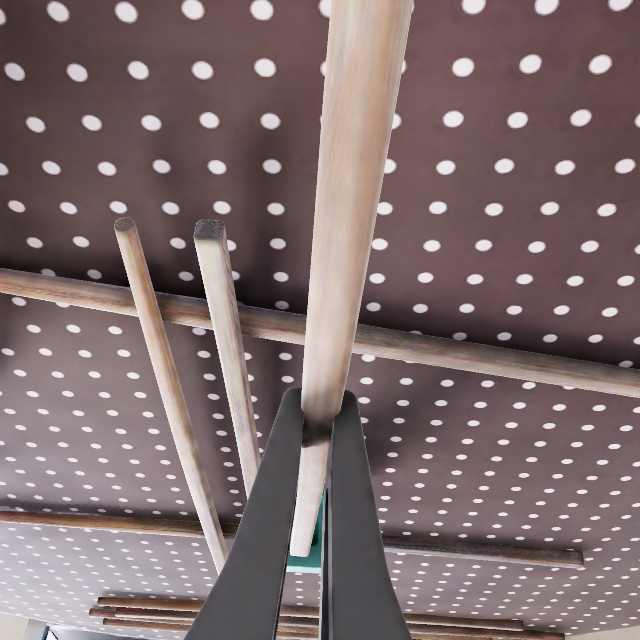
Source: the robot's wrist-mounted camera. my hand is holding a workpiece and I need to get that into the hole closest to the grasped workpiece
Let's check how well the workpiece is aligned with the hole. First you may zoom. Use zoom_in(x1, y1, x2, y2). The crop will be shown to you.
zoom_in(250, 490, 360, 600)
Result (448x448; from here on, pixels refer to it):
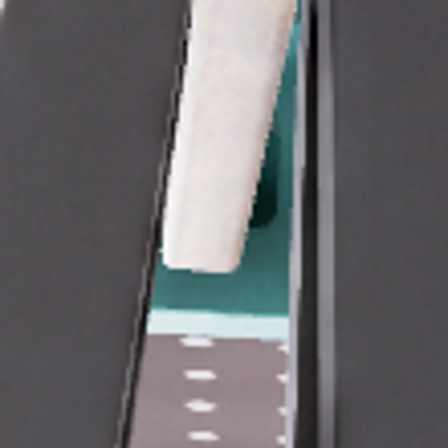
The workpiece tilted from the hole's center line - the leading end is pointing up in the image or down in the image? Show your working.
Leading end at (203, 231)
50 mm back along its center line: (221, 91)
If it were straight, that would be at (173, 155)
The difference has a component of 64.7 px up in the image
At about 15.34 px/mm, that's 64.7 / 15.34 = 4.2 mm
Its rear end leans asin(4.2 / 50) = 5° that way, so its leading end points down in the image
Answer: Down
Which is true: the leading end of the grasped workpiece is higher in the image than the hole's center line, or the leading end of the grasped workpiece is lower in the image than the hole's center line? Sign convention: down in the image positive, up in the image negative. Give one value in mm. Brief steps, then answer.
Leading end at (203, 231), hole at (220, 163)
Gap along the axis ≈ 1.5 mm
Pushed straight in, it lands at (204, 233)
Its miss has a component of 69.4 px down in the image
Scale that way ≈ 12.5 px/mm
Offset = 69.4 / 12.5 = 5.6 mm
Answer: 5.6
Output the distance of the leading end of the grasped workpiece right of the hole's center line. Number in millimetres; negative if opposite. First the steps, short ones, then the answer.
Leading end at (203, 231), hole at (220, 163)
Gap along the axis ≈ 1.5 mm
Pushed straight in, it lands at (204, 233)
Its miss has a component of 15.3 px left
Scale that way ≈ 12.03 px/mm
Offset = 15.3 / 12.03 = 1.3 mm
Answer: -1.3
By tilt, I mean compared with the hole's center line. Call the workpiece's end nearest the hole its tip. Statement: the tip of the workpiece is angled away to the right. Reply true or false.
false
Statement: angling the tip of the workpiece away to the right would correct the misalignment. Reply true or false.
true
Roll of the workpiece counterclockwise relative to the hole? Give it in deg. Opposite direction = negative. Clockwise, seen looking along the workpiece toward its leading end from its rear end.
-2
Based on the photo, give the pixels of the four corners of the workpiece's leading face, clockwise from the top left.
(168, 187), (245, 195), (238, 275), (160, 267)
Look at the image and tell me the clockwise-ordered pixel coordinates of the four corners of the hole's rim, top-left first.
(165, 98), (282, 104), (276, 229), (156, 223)
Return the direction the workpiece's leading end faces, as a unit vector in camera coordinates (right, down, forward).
[-0.05, 0.46, 0.88]
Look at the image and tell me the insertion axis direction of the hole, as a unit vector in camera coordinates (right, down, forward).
[0.01, 0.39, 0.92]
